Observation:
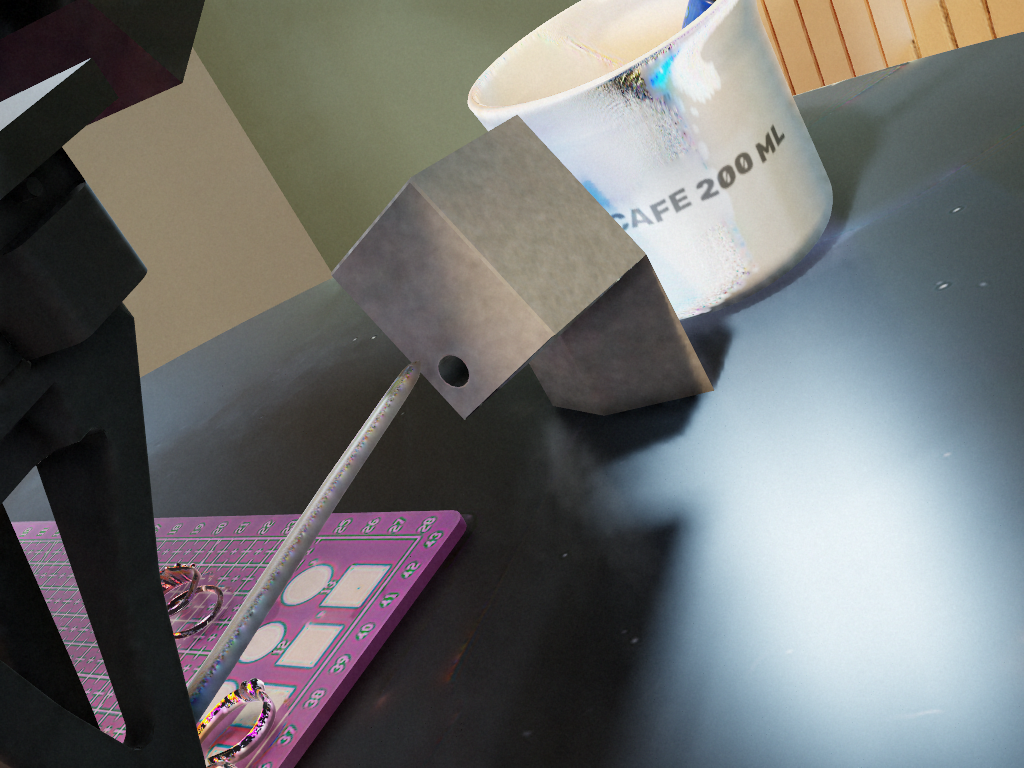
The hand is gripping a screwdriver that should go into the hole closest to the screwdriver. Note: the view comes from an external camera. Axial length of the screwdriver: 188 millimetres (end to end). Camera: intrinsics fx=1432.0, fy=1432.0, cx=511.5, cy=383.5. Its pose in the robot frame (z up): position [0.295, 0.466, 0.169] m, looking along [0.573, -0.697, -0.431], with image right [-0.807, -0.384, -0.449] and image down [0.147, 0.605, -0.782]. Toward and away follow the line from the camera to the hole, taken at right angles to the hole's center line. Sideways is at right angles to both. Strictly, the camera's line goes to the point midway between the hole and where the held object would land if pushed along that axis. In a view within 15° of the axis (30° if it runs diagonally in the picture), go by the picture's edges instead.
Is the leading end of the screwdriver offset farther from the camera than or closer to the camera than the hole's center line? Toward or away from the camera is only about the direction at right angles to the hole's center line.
farther
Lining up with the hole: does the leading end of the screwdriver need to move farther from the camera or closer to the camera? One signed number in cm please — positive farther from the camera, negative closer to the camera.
-0.16
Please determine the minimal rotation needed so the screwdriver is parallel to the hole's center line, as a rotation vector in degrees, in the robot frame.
[13, 0, 0]
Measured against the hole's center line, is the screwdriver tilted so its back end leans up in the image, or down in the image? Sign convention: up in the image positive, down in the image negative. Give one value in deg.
-12
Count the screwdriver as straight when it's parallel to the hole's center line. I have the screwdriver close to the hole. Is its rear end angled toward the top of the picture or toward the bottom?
Bottom
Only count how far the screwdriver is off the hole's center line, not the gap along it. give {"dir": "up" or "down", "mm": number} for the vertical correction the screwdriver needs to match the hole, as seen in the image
{"dir": "down", "mm": 6.1}
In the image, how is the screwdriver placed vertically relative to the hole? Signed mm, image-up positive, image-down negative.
+6.1 mm
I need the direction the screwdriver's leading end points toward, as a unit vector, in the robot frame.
[0.00, -1.00, 0.02]
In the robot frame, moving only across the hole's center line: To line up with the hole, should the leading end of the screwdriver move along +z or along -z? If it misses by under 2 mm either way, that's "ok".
-z
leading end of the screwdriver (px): (419, 361)
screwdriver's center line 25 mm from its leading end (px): (365, 438)
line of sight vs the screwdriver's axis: 48 degrees
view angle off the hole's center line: 41 degrees
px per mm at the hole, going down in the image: 4.7
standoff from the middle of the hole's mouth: 0.48 cm
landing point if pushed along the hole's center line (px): (431, 352)
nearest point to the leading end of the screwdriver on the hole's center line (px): (441, 380)
